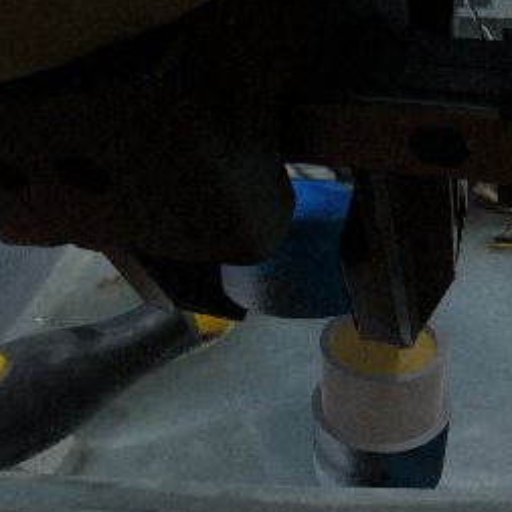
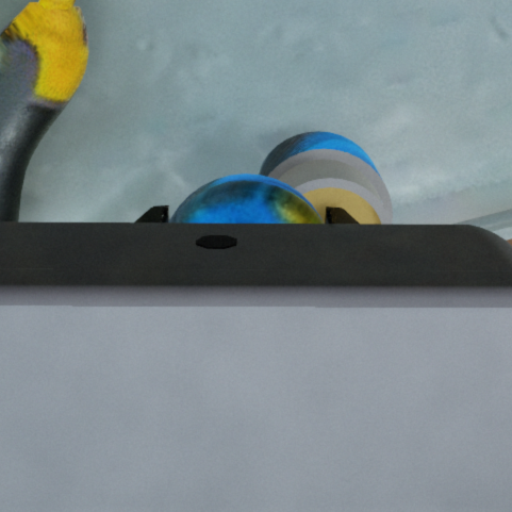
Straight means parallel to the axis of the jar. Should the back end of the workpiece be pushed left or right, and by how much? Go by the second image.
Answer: Left, 2°
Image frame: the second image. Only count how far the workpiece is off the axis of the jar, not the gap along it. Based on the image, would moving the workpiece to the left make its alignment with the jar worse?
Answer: Yes
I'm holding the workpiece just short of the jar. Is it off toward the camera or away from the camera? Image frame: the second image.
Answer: It's off toward the camera.
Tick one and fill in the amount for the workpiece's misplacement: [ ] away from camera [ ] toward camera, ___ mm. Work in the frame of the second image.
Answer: Toward camera, 2.0 mm
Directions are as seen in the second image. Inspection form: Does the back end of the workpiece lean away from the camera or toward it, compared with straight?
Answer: The back end leans 9° toward the camera.
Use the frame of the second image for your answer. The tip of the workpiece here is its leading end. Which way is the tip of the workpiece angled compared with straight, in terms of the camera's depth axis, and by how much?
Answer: Away from the camera, 9°
